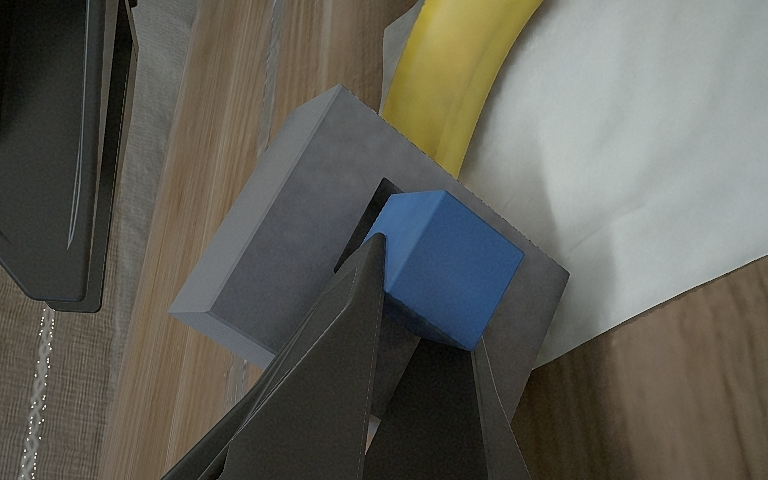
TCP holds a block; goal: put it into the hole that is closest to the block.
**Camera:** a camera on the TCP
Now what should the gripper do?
Tilt the block's back end 6 deg up in the image and 6 deg farther from the camera, pivoting on its leading end. Move the block 3.1 mm up in the image and 0.9 mm farther from the camera. Then guide it straight in.
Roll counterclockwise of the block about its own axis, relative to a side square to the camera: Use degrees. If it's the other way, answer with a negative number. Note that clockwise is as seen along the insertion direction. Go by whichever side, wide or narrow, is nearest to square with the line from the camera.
-27
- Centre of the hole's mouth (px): (400, 253)
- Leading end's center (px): (404, 265)
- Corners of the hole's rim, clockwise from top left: (383, 176), (462, 237), (418, 330), (332, 271)
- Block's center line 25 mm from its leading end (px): (458, 271)
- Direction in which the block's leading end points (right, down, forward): [-0.44, -0.02, 0.90]
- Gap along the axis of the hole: 2.2 mm
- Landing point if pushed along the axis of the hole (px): (399, 266)
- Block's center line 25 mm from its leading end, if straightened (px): (466, 259)
